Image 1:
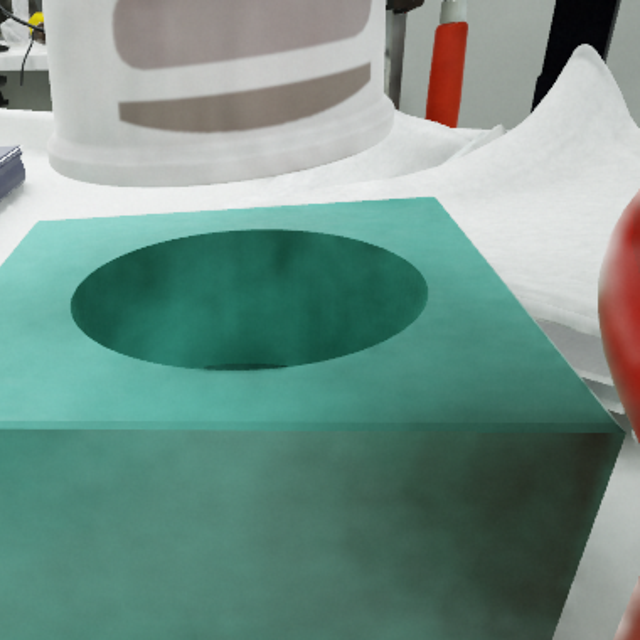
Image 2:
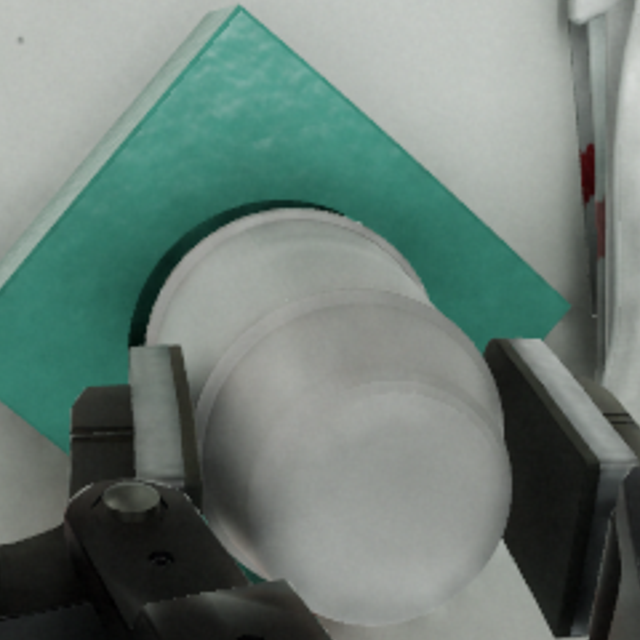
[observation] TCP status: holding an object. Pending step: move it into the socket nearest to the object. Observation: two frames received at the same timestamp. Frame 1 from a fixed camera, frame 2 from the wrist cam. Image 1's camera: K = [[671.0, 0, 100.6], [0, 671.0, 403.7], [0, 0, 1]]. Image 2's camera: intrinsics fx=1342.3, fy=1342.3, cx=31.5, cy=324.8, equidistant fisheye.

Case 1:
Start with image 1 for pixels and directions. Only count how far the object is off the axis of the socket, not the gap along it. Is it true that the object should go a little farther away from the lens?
No
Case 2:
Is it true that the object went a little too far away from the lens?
Yes
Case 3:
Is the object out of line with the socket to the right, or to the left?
left
